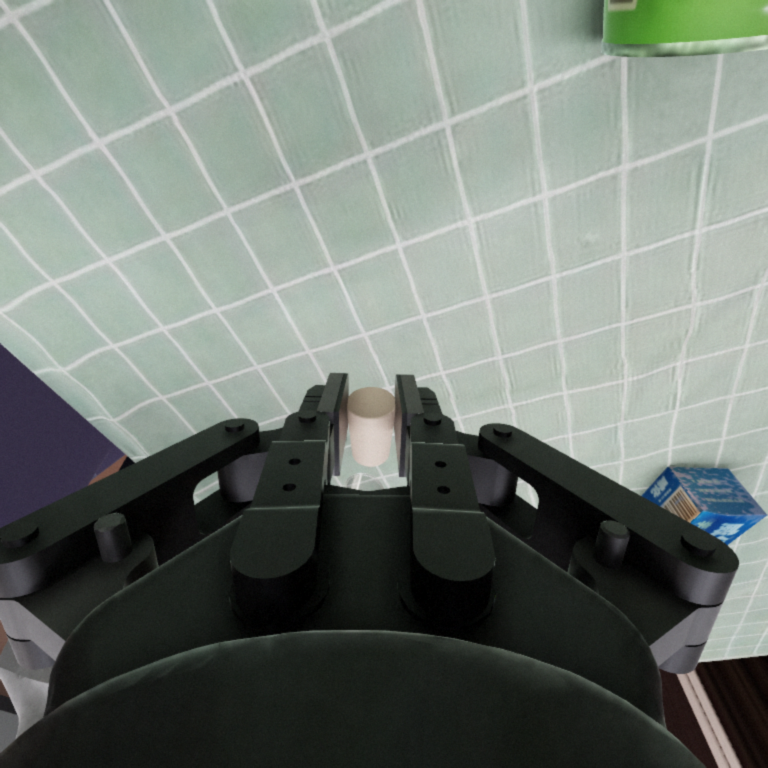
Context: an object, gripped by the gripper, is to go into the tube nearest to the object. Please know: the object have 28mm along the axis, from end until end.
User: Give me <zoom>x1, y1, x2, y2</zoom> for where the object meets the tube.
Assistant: <zoom>280, 370, 440, 530</zoom>
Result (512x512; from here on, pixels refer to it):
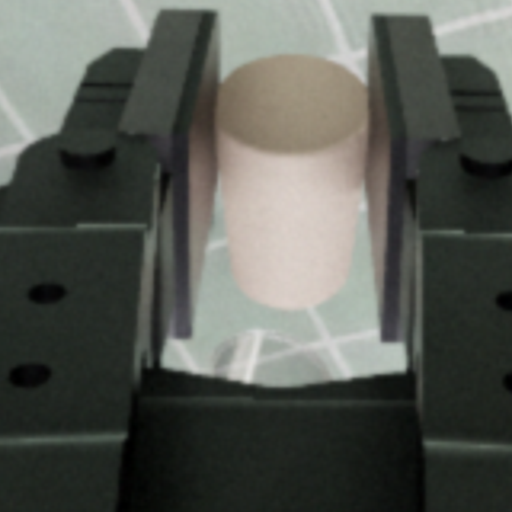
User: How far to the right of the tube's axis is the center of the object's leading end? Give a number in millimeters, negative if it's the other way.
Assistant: -2.2
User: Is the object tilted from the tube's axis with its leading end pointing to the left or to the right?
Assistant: Right
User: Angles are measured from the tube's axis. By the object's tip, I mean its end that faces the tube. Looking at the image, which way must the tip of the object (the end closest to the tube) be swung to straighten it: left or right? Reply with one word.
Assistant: left
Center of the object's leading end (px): [290, 266]
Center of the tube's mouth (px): [269, 384]
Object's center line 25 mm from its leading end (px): [292, 119]
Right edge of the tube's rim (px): [327, 403]
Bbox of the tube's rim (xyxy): [209, 334, 328, 438]
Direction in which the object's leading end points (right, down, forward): [-0.03, 0.79, 0.61]
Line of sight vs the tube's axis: 36°
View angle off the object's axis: 43°
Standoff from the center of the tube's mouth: 25.9 mm
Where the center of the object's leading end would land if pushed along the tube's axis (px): [254, 381]
